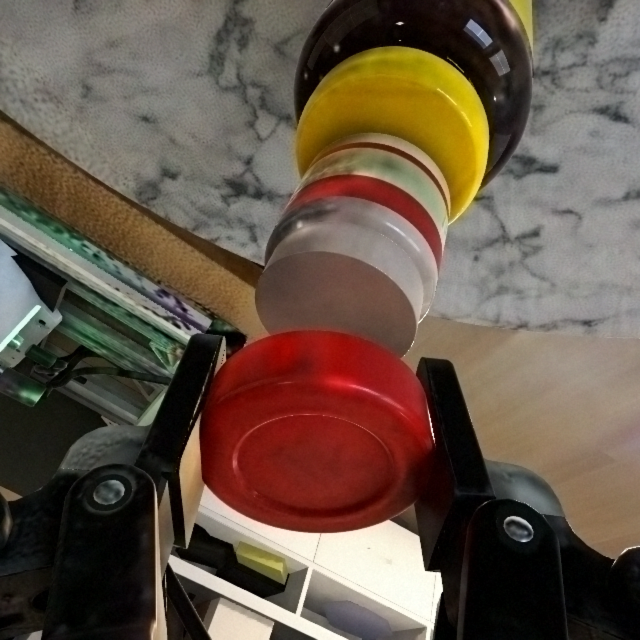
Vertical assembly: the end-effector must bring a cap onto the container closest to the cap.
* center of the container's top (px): [332, 318]
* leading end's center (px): [317, 414]
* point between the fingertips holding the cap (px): [318, 374]
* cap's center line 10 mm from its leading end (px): [314, 454]
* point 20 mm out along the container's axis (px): [309, 383]
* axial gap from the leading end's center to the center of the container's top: 27 mm
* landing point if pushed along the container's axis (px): [348, 320]
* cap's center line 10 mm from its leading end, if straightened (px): [303, 457]
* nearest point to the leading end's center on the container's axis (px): [299, 411]

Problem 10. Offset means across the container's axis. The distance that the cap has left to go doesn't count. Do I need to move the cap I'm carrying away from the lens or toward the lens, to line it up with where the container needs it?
I need to move it away from the lens.

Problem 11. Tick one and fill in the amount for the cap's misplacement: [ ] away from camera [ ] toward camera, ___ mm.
Toward camera, 1 mm

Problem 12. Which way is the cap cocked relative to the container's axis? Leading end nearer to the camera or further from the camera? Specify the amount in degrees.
further, 11°

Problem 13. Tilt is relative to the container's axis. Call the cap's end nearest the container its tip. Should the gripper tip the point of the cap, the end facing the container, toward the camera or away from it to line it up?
Toward the camera

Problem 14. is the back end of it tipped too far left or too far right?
right
